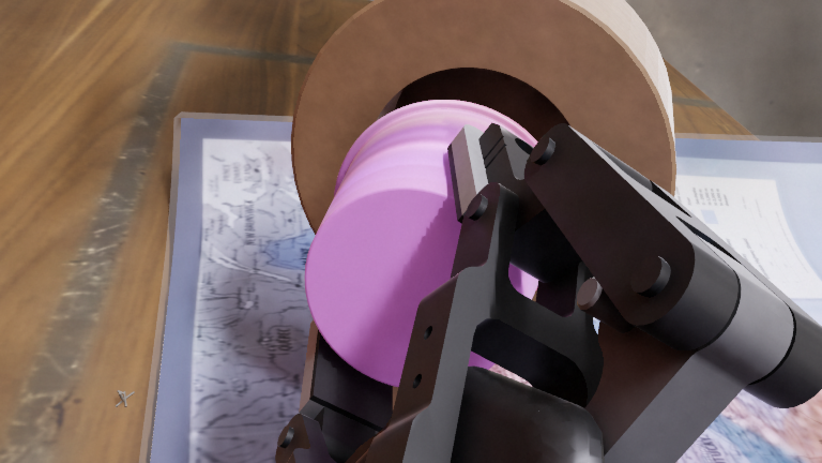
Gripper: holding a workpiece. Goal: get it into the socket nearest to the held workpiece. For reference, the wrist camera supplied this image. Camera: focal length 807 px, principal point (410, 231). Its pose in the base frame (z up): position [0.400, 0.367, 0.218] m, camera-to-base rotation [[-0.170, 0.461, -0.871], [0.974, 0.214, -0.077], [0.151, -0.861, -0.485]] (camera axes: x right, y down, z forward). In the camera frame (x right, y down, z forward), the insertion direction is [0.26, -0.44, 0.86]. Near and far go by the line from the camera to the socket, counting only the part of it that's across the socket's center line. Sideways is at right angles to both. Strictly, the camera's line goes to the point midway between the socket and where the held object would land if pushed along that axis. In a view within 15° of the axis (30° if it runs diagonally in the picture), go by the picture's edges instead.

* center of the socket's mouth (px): (471, 177)
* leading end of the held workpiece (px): (448, 214)
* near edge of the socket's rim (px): (521, 80)
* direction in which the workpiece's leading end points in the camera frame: [0.20, -0.36, 0.91]
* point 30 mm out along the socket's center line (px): (450, 218)
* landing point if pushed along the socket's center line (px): (462, 187)
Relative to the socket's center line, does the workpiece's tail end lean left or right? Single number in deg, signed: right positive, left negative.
+1
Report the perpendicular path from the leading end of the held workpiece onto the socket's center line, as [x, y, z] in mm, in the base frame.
[0.2, 2.3, 4.1]
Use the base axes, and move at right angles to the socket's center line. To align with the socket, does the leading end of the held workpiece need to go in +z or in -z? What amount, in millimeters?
+z, 4.1 mm
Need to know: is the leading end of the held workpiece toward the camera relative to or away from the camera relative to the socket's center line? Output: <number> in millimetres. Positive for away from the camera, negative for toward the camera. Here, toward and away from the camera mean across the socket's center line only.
+4.5
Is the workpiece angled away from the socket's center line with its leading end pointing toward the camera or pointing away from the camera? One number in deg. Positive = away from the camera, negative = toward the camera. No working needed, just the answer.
+6
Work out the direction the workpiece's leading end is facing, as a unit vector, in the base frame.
[-0.99, 0.05, -0.10]
